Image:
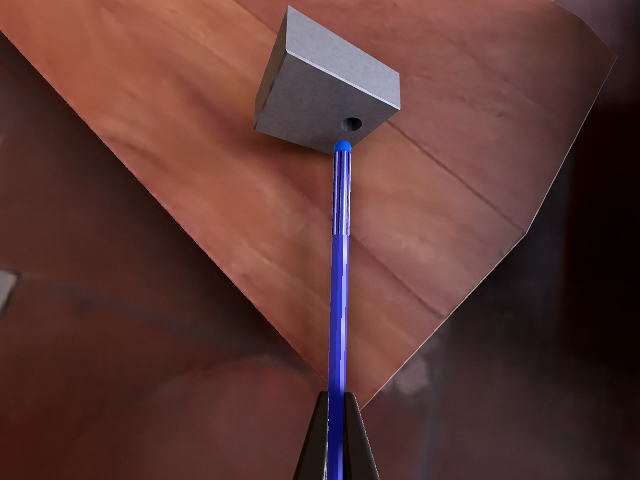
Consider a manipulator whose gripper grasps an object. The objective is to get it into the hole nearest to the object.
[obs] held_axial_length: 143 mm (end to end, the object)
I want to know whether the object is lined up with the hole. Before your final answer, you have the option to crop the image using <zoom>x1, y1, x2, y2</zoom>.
<zoom>270, 100, 420, 250</zoom>
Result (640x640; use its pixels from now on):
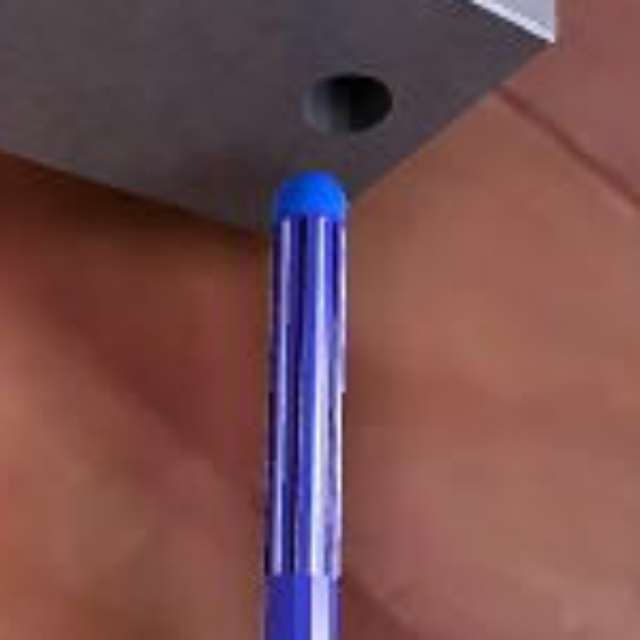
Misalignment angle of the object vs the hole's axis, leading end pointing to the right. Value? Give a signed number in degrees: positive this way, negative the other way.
1.1
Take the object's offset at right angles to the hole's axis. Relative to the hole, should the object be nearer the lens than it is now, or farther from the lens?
Nearer
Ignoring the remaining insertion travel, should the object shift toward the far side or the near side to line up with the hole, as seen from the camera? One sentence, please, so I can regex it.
It should shift toward the near side.
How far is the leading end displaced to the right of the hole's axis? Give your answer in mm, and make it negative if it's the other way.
-3
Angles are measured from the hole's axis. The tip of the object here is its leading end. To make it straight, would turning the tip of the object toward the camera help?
No
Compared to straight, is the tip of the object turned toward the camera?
Yes
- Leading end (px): [310, 185]
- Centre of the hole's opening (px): [346, 105]
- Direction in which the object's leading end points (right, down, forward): [0.03, -1.00, 0.07]
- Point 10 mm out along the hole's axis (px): [346, 209]
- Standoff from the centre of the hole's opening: 5 mm
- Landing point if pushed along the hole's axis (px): [310, 140]
